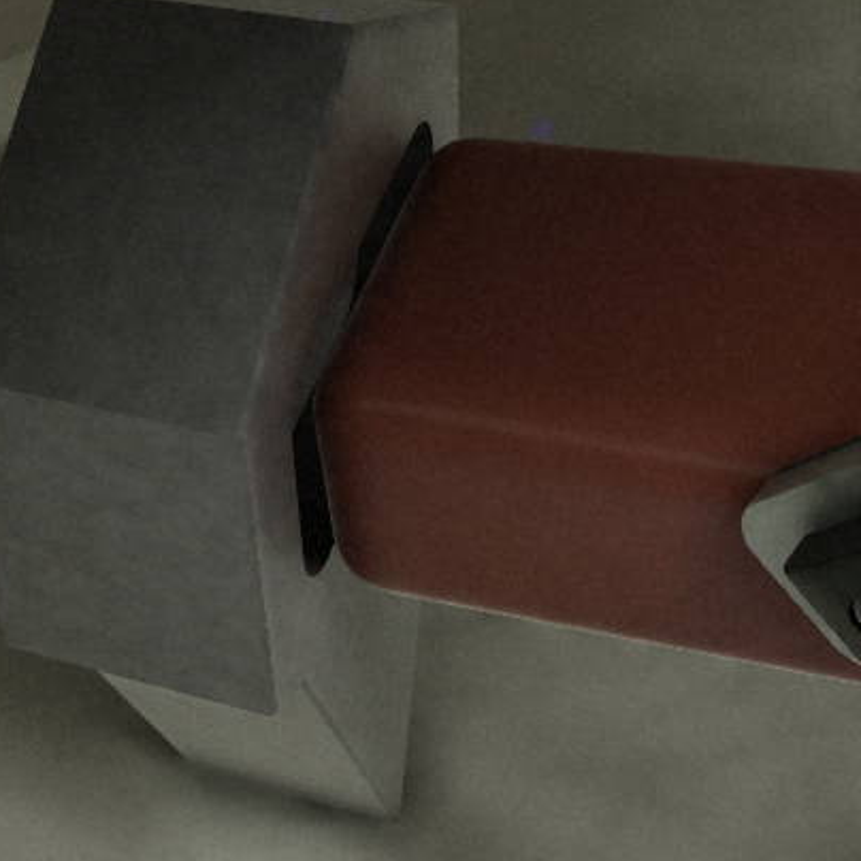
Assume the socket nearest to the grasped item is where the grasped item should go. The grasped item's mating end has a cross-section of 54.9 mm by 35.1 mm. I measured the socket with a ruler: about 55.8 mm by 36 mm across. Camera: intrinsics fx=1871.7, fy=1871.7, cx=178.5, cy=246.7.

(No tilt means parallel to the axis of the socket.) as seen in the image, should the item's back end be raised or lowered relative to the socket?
it should be lowered.
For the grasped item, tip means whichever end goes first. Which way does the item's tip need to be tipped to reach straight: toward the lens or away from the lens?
Toward the lens, by 3°.
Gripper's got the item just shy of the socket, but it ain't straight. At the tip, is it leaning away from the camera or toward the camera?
Away
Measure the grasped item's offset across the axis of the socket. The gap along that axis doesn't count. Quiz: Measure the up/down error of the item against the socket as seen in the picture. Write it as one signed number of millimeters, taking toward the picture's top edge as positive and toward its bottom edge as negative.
-1 mm
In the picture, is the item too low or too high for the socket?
It's too low in the picture.
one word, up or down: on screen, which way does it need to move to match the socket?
up
